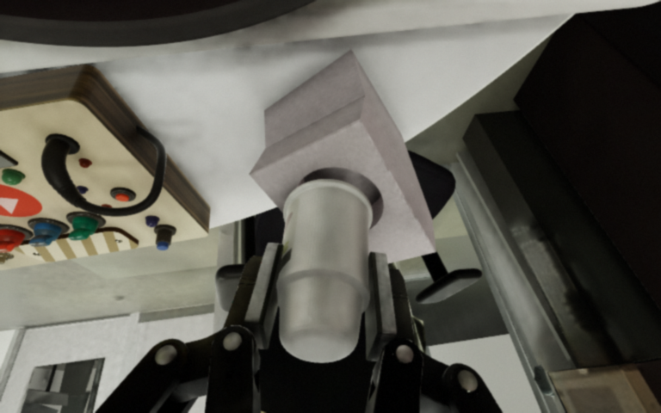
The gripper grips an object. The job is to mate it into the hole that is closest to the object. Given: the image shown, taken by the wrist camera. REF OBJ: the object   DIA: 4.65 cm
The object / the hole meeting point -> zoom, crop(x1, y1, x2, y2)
crop(180, 123, 470, 413)
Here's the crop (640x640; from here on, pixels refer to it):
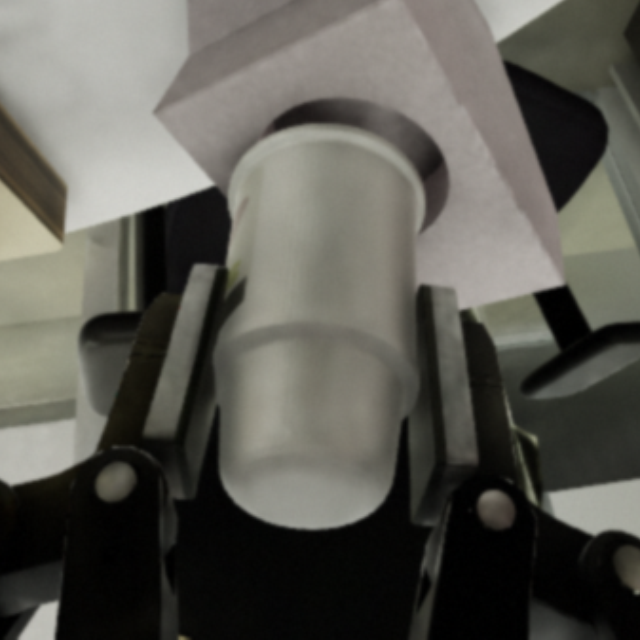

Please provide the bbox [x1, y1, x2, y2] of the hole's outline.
[253, 97, 449, 249]

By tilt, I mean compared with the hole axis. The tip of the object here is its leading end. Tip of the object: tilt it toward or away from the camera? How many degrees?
Toward, 2°

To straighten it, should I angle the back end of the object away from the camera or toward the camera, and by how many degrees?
Away from the camera, 2 degrees

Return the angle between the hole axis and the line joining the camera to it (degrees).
42°

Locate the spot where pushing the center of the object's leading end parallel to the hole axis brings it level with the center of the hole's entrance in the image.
(331, 185)

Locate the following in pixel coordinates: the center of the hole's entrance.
(349, 180)

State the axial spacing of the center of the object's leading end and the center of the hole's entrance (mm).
6.2 mm

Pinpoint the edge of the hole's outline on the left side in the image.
(253, 157)

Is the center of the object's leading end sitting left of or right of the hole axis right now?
Left

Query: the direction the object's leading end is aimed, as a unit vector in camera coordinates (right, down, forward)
[0.04, -0.64, 0.77]

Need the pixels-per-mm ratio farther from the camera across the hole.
3.1

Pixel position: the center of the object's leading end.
(326, 202)

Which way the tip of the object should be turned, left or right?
It should be turned to the right.

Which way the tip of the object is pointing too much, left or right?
It points too much to the left.

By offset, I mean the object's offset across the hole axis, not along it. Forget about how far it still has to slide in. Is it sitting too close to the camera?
No

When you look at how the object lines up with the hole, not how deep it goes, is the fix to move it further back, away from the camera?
No
